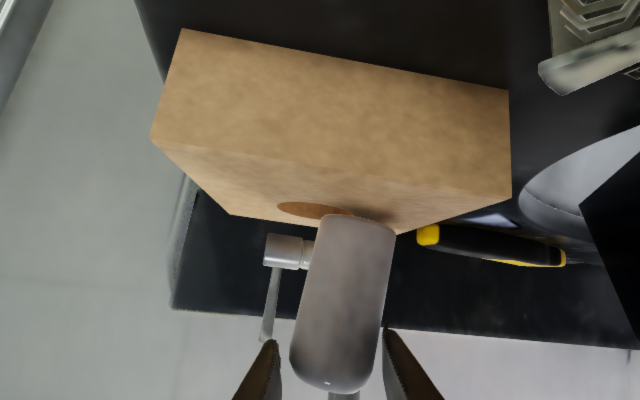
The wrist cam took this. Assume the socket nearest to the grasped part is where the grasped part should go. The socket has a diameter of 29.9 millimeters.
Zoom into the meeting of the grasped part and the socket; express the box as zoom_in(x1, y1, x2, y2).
zoom_in(250, 120, 530, 400)
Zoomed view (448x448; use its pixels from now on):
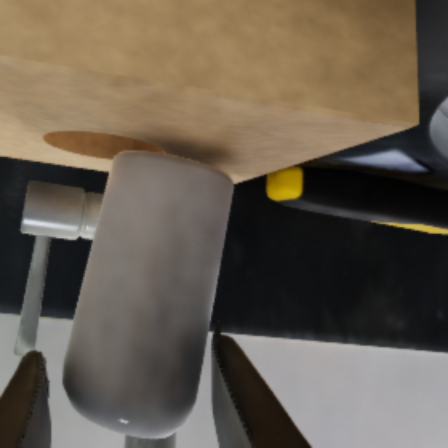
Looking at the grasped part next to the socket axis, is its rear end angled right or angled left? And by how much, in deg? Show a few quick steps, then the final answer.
Leading end at [173, 166]
50 mm back along its center line: [125, 394]
If it were straight, that would be at [150, 399]
The difference has a component of 25.2 px left
At about 4.77 px/mm, that's 25.2 / 4.77 = 5.3 mm
Its rear end leans asin(5.3 / 50) = 6° that way, so its leading end points right
Answer: 6 deg left
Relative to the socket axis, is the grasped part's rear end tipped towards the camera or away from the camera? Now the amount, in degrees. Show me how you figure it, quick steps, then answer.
Leading end at [173, 166]
50 mm back along its center line: [125, 394]
If it were straight, that would be at [150, 399]
The difference has a component of 0.3 px towards the camera
At about 1.49 px/mm, that's 0.3 / 1.49 = 0.2 mm
Its rear end leans asin(0.2 / 50) = 0° that way
Answer: 0 deg
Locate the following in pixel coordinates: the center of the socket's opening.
[103, 147]
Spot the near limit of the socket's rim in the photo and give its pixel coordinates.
[100, 132]
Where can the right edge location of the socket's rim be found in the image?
[165, 155]
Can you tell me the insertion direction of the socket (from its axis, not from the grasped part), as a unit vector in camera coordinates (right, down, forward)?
[0.13, -0.96, 0.25]
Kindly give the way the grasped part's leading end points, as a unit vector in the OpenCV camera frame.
[0.24, -0.94, 0.24]
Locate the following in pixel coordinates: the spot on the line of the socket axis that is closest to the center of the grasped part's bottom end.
[102, 158]
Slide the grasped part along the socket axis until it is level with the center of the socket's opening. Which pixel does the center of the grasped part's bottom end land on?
[174, 155]
